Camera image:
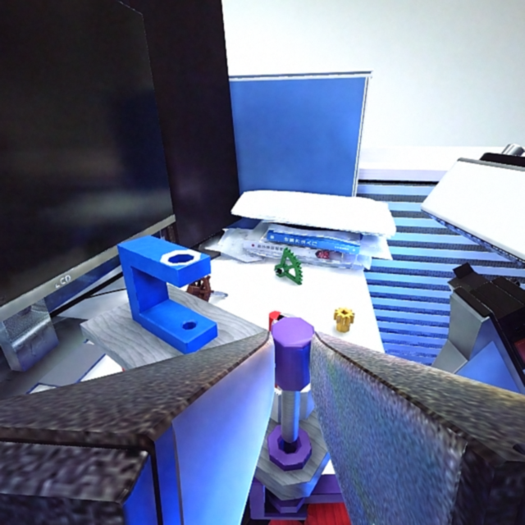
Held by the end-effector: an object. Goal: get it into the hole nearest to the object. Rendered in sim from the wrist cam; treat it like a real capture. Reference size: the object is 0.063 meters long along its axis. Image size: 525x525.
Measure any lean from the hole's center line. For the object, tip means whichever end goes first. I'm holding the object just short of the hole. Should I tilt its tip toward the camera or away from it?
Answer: Toward the camera.

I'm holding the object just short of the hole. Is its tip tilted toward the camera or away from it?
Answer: Away from the camera.

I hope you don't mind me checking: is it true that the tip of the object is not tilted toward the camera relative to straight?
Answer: Yes
